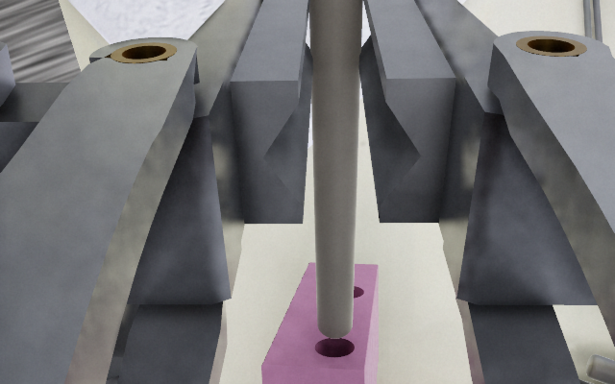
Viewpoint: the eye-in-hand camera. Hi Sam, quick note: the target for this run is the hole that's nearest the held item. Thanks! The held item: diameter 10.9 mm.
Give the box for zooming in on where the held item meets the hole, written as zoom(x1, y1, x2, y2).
zoom(240, 214, 410, 384)
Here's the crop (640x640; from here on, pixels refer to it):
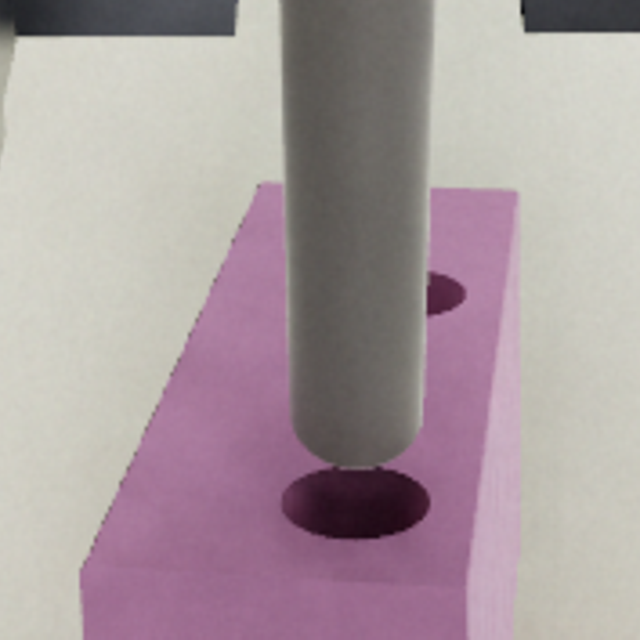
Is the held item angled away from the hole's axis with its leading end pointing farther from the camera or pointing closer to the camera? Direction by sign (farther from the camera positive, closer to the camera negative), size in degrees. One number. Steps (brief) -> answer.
If it were straight, the held item would be seen about 63° from end-on
It's seen about 39° from end-on
Its back end leans 63 - 39 = 24° closer to the camera, so its leading end points farther from the camera
So: 24
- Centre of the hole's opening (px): (355, 501)
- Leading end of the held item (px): (356, 425)
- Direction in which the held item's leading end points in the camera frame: [0.03, 0.80, 0.61]
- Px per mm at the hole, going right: 12.0
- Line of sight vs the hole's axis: 61°
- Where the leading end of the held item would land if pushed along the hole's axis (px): (357, 497)
